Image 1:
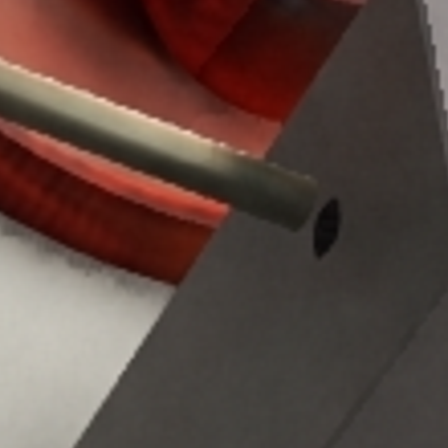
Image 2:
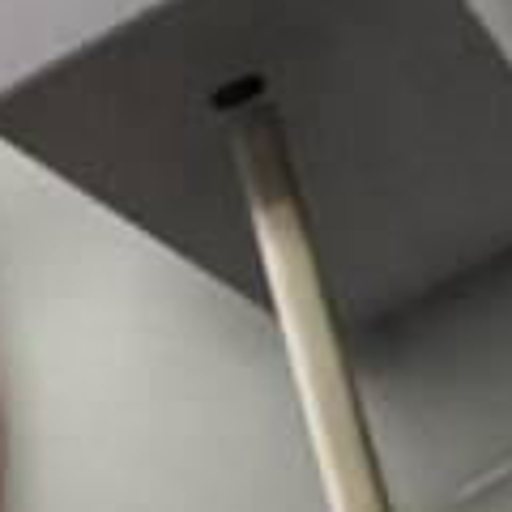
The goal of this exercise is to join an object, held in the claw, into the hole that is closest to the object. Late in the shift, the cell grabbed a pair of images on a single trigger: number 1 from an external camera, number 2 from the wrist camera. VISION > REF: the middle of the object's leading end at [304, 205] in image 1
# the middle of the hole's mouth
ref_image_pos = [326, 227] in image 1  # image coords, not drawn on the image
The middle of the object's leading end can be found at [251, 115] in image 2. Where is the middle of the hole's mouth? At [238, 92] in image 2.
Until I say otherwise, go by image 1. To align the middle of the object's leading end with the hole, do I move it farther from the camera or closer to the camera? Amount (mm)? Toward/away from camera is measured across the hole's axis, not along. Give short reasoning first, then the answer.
Image 1: leading end at [304, 205], hole at [326, 227]
Image 2: leading end at [251, 115], hole at [238, 92]
Let g be the gap along the axis, d the offset away from image 1's camera, and s the offset downward in image 1
s ≈ -1.3 mm
In image 1 it looks 2.3 mm out along the axis: 0.92 g + 0.4 d = 2.3
In image 2 it looks 0.3 mm across the axis (right is positive): -0.6 d + 0.8 s = 0.3
Solving: g = 3.5 mm, d = -2.2 mm
So: farther, 2.2 mm
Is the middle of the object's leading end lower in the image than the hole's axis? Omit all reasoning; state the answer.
no
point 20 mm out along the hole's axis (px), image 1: [117, 171]
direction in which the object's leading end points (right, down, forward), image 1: [0.89, 0.31, 0.34]
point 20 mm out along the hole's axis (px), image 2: [329, 314]
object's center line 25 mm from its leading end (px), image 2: [337, 423]
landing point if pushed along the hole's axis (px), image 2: [236, 78]
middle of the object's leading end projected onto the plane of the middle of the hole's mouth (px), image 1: [341, 215]
